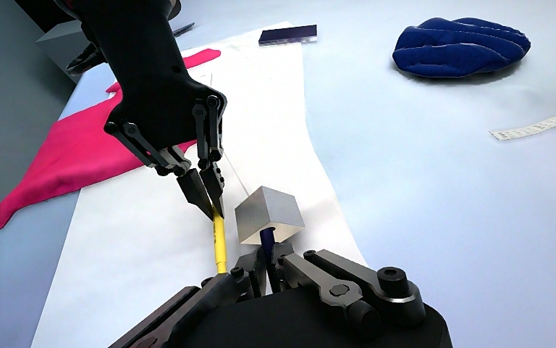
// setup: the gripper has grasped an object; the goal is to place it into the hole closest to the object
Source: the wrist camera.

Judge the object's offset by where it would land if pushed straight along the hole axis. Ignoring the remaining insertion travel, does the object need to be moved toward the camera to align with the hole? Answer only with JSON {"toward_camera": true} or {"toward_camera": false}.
{"toward_camera": false}

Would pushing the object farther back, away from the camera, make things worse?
No

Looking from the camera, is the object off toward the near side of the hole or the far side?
Near side

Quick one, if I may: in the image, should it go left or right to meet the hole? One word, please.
right

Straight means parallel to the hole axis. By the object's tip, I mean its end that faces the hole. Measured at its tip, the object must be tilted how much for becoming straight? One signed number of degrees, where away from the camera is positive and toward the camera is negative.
+8°

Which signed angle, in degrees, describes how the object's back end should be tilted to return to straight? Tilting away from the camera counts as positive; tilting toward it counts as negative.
-8°

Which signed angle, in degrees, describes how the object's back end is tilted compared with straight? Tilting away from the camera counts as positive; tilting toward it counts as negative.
+8°

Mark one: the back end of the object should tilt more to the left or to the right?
right

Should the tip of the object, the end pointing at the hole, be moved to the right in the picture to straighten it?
No

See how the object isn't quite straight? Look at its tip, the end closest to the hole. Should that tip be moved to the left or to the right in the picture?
Left
